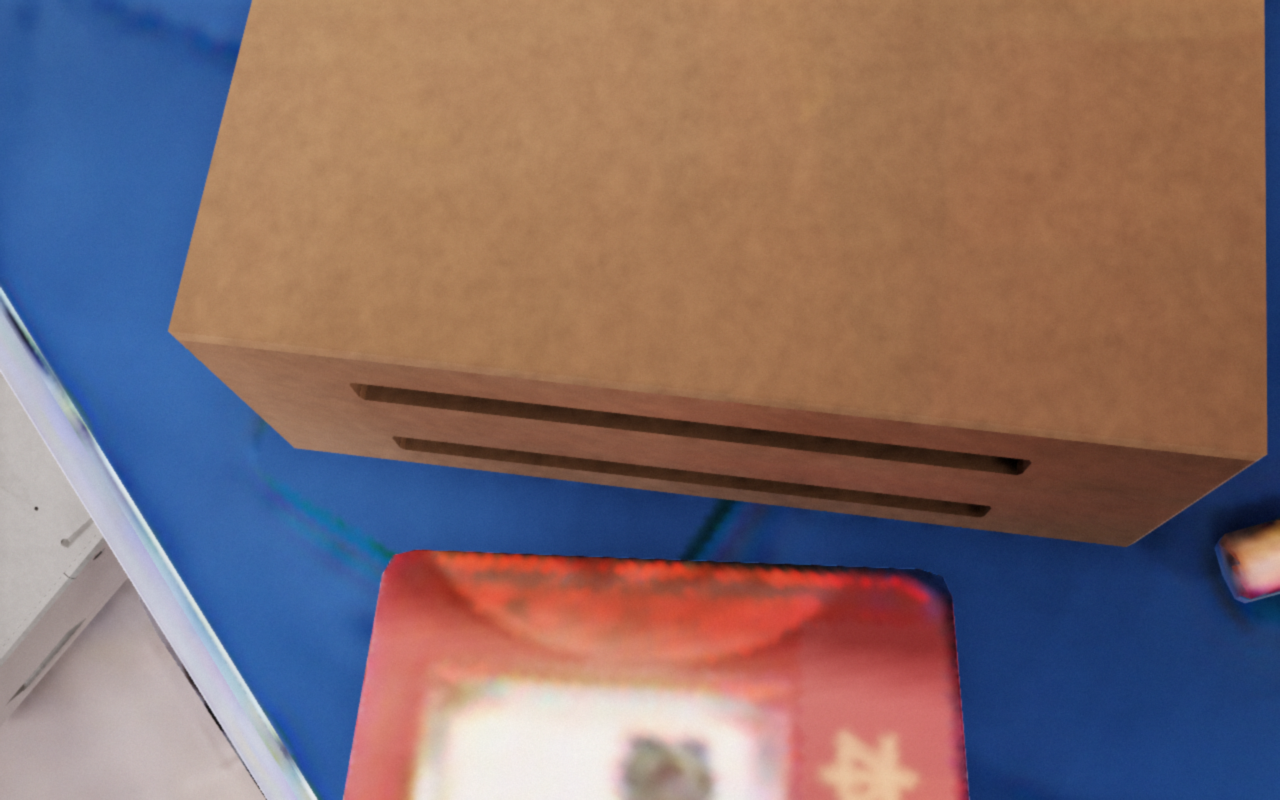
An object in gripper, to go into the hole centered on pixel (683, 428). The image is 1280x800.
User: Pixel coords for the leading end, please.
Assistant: (665,562)

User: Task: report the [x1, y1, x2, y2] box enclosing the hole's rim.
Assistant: [347, 382, 1033, 475]

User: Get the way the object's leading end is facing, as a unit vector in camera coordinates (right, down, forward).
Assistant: [0.05, -0.83, 0.55]

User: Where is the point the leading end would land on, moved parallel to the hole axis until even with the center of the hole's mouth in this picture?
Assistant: (676,484)

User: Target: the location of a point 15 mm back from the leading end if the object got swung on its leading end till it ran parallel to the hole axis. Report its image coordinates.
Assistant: (646,714)

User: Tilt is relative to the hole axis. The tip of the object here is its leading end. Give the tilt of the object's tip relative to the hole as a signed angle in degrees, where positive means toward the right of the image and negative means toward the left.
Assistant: -4°

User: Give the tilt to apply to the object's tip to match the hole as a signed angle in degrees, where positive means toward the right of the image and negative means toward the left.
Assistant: +4°

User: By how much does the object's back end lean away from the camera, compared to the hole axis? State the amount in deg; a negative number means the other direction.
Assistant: -16

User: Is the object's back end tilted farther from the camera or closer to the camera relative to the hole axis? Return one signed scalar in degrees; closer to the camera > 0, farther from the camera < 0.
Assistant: 16

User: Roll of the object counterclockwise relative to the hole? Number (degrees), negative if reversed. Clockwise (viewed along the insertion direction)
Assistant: 0

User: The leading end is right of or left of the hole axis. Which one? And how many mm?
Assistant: 0.0 mm

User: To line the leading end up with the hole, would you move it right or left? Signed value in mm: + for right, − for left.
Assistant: 0.0

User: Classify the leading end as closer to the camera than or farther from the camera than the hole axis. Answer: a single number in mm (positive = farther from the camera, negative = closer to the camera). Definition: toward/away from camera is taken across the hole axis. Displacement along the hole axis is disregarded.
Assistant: 20.3
